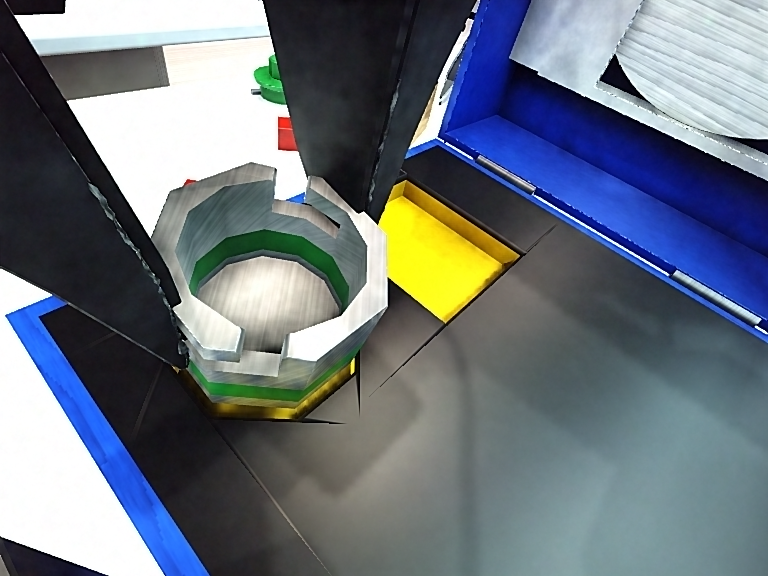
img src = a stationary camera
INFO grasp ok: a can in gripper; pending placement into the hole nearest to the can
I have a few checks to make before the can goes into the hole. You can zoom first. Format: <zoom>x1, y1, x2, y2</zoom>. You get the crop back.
<zoom>20, 100, 420, 500</zoom>
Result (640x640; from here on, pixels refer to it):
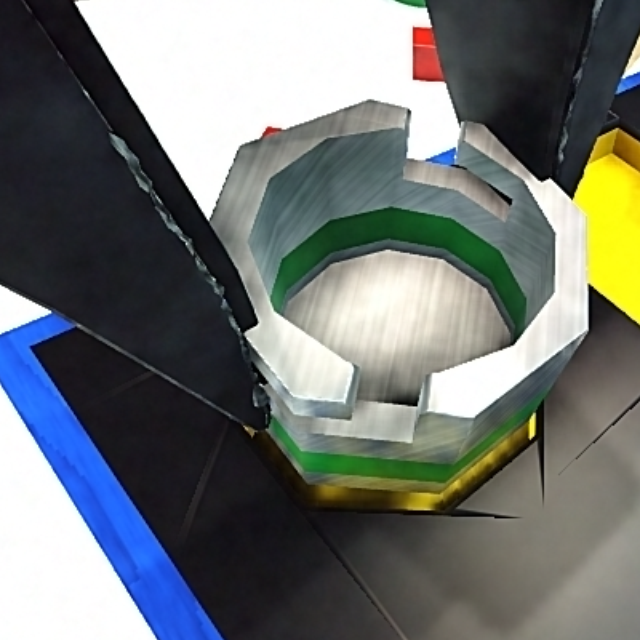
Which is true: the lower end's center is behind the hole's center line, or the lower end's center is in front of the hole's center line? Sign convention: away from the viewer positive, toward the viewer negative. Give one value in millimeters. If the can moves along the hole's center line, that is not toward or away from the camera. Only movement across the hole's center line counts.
0
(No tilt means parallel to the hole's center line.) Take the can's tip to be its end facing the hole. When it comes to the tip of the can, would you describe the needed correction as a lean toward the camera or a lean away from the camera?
Toward
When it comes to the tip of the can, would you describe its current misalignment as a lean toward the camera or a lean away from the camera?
Away
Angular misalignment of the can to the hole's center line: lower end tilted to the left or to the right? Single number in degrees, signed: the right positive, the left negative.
-5
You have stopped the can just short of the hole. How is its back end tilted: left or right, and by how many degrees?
Right, 5°
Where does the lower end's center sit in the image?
[398, 353]
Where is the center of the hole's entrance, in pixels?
[401, 371]
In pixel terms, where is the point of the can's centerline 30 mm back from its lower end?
[415, 237]
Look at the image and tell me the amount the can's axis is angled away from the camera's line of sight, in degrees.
26 degrees
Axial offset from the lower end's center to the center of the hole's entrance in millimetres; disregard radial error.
5 mm
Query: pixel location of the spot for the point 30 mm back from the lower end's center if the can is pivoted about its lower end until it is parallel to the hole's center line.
[389, 201]
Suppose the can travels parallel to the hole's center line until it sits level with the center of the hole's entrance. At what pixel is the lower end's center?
[399, 372]
